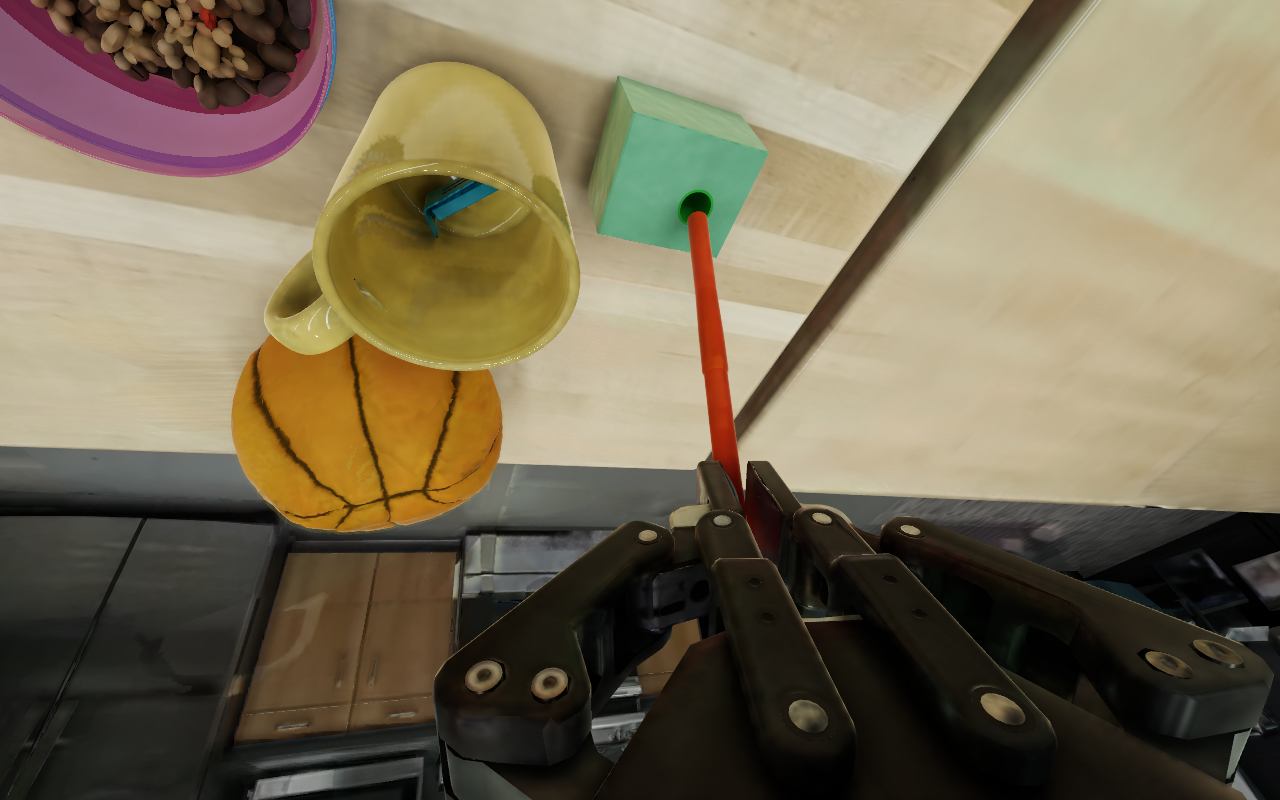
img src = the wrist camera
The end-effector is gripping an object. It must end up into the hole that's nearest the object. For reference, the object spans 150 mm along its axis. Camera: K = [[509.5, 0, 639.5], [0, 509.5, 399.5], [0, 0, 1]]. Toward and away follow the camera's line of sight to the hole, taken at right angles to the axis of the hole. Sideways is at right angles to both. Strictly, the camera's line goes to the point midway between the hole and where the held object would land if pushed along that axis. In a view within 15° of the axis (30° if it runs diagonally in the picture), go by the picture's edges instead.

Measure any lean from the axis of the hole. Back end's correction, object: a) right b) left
a
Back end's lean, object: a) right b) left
b
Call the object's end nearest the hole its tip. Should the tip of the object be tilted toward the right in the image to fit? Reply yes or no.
no
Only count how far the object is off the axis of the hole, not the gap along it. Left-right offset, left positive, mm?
2 mm
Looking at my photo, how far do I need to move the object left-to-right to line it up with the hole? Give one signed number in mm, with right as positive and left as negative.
+2 mm
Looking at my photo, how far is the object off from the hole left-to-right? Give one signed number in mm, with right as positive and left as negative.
-2 mm
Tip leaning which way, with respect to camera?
Toward the camera.
